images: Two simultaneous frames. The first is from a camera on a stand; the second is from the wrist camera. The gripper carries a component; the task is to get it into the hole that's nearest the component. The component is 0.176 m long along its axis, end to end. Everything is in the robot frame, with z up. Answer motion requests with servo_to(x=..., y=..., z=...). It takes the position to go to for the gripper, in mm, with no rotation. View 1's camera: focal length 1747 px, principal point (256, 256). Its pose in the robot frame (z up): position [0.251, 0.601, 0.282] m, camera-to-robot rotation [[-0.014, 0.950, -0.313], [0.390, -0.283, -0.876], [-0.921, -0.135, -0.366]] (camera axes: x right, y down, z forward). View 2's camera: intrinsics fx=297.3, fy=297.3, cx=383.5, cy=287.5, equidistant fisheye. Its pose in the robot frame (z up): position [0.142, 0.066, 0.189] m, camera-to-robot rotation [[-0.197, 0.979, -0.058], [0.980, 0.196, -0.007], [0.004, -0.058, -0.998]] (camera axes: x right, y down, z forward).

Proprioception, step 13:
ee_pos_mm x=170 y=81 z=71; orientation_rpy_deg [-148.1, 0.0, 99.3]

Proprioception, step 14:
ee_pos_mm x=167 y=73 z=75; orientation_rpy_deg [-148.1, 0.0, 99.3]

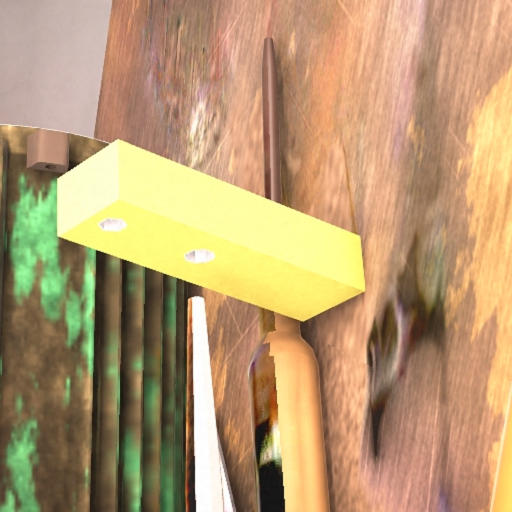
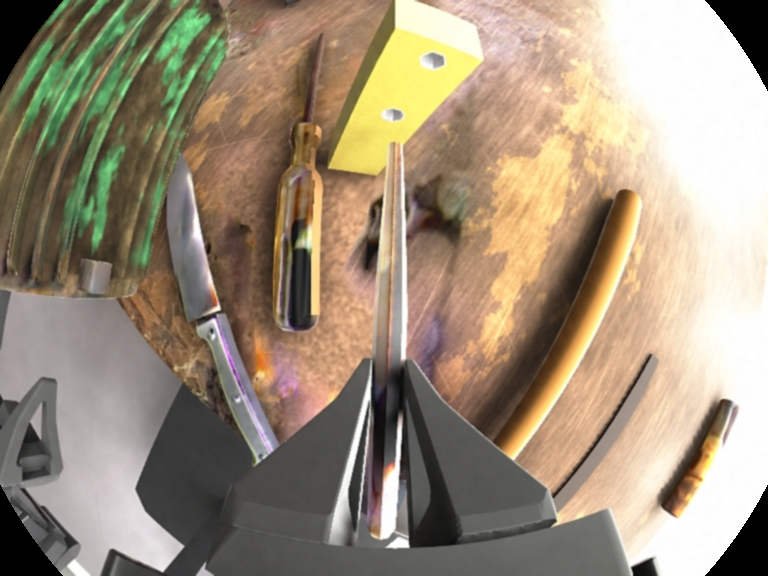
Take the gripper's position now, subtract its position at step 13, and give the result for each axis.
x=-3 y=-8 z=4

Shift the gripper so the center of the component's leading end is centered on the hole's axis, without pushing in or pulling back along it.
servo_to(x=167, y=72, z=72)
